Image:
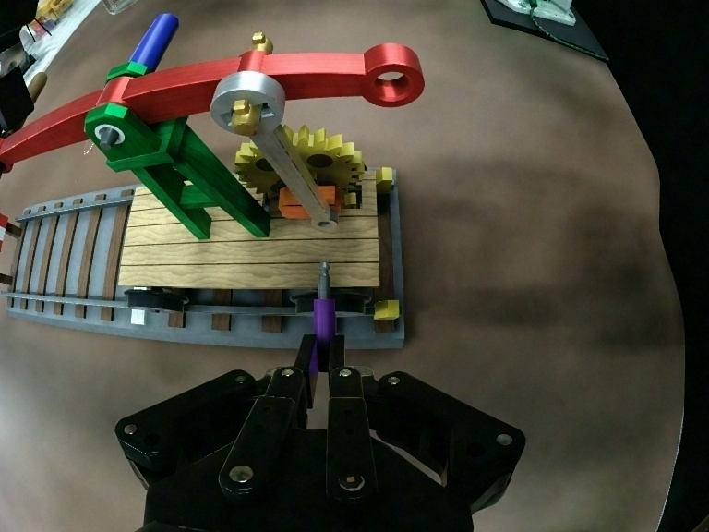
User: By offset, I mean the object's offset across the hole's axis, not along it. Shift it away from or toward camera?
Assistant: Toward

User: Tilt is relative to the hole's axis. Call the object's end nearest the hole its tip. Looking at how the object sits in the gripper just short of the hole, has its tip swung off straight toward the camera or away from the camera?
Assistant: Its tip has swung 5° toward the camera.
